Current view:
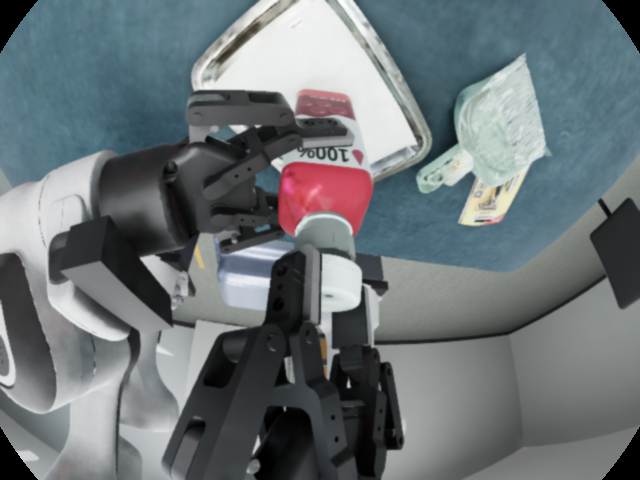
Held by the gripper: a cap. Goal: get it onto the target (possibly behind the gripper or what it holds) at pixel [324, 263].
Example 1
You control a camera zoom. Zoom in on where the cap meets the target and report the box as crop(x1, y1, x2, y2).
crop(260, 210, 390, 340)
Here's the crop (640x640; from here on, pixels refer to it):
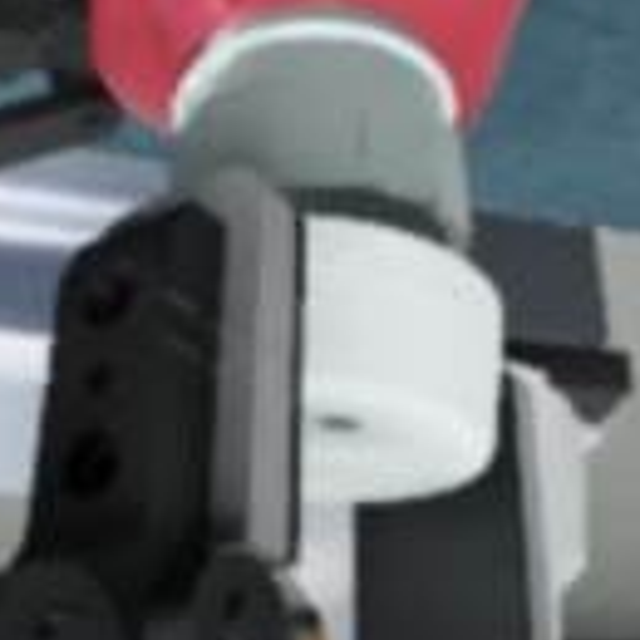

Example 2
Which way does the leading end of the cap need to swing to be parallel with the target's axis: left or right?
Left

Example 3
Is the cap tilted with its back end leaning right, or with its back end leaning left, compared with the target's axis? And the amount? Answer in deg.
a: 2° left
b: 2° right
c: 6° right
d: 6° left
d

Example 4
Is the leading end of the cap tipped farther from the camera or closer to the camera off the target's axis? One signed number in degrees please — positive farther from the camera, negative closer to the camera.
-4

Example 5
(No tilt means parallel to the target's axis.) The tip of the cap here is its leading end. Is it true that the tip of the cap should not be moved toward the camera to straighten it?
Yes

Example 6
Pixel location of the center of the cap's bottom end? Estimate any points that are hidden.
(318, 301)

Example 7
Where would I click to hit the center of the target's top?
(317, 263)

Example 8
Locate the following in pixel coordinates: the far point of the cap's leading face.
(320, 368)

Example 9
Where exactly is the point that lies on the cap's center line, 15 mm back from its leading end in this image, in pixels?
(304, 427)

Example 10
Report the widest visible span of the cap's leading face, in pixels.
367 px

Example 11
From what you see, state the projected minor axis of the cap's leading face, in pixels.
153 px

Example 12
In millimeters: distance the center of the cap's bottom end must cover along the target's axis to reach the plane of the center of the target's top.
5.2 mm

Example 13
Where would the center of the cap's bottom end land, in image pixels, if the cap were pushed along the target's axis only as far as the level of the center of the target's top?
(318, 261)

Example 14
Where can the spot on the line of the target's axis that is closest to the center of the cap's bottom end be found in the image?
(317, 302)

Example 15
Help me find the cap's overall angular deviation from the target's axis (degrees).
8°
